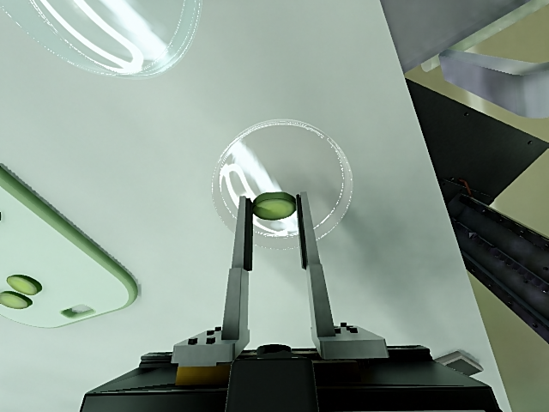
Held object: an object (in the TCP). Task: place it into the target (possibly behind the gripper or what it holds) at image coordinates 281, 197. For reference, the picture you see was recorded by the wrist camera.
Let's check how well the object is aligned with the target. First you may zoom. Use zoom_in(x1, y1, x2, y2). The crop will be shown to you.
zoom_in(150, 80, 410, 340)
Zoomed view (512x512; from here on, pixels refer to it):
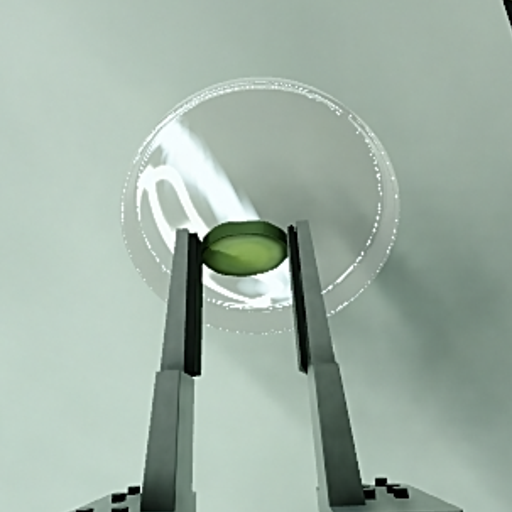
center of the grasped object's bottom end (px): [244, 244]
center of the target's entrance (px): [259, 232]
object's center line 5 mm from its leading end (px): [245, 256]
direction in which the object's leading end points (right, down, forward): [-0.03, -0.85, 0.52]
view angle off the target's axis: 28.2°
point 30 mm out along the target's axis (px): [262, 277]
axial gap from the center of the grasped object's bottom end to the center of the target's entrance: 7.6 mm
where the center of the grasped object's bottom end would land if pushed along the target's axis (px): [244, 234]

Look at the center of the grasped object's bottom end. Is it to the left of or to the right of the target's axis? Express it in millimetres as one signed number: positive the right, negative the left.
-5.6

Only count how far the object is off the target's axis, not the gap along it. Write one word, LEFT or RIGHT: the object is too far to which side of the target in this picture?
LEFT

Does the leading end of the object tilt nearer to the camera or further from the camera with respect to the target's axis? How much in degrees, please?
28.3° nearer

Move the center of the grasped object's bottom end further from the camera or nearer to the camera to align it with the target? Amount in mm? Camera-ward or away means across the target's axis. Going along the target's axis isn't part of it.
0.7 mm nearer
